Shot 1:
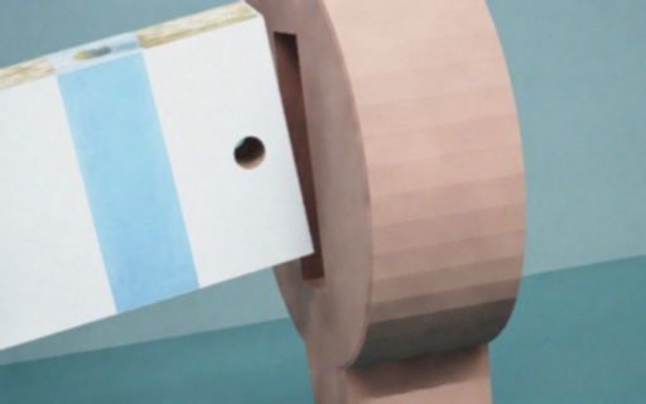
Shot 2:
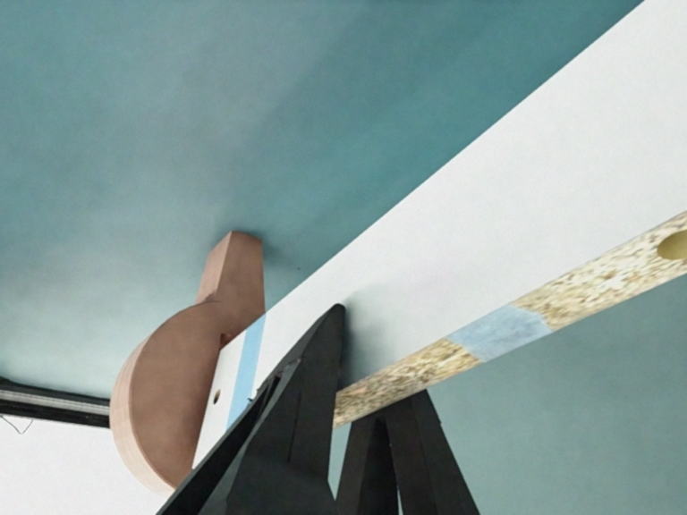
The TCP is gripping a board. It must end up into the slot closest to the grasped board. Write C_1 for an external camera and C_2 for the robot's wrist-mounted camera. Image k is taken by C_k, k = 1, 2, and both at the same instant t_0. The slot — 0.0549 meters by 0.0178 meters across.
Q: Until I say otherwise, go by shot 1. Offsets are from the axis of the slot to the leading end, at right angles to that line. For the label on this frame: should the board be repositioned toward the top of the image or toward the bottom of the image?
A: Bottom
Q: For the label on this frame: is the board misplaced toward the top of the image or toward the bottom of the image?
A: Top
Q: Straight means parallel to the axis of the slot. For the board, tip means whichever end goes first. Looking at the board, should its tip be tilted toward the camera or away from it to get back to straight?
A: away
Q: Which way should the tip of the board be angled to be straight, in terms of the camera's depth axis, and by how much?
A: Away from the camera, 3°
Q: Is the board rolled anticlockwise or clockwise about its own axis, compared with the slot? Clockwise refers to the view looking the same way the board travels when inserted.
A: Clockwise
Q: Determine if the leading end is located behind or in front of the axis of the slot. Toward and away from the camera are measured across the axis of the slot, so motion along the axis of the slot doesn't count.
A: In front
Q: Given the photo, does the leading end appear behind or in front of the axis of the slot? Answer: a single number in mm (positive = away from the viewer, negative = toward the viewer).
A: -7
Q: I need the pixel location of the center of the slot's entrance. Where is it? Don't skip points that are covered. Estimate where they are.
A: [299, 160]
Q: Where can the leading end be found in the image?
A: [278, 127]
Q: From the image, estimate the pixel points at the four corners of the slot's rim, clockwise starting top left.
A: [272, 31], [296, 34], [326, 293], [302, 280]
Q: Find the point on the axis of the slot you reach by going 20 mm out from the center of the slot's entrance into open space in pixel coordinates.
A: [208, 175]
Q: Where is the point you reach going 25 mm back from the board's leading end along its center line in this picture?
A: [165, 160]
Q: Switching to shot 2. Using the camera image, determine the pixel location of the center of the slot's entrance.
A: [232, 393]
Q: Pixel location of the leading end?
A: [223, 409]
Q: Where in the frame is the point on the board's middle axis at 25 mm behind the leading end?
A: [251, 392]
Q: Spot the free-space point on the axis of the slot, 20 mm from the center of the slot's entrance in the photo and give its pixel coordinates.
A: [252, 385]
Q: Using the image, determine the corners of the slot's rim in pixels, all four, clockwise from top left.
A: [220, 333], [254, 339], [245, 458], [207, 456]
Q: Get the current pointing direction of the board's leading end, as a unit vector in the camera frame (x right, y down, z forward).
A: [-0.60, 0.48, 0.64]
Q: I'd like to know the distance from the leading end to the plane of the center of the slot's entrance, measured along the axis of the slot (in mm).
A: 5
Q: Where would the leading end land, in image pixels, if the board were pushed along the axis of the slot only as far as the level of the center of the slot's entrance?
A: [219, 411]
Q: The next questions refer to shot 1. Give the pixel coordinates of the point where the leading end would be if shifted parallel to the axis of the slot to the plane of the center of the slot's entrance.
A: [302, 123]
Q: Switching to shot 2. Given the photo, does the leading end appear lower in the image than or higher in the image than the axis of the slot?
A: Lower
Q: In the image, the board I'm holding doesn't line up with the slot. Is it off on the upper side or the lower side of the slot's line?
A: lower
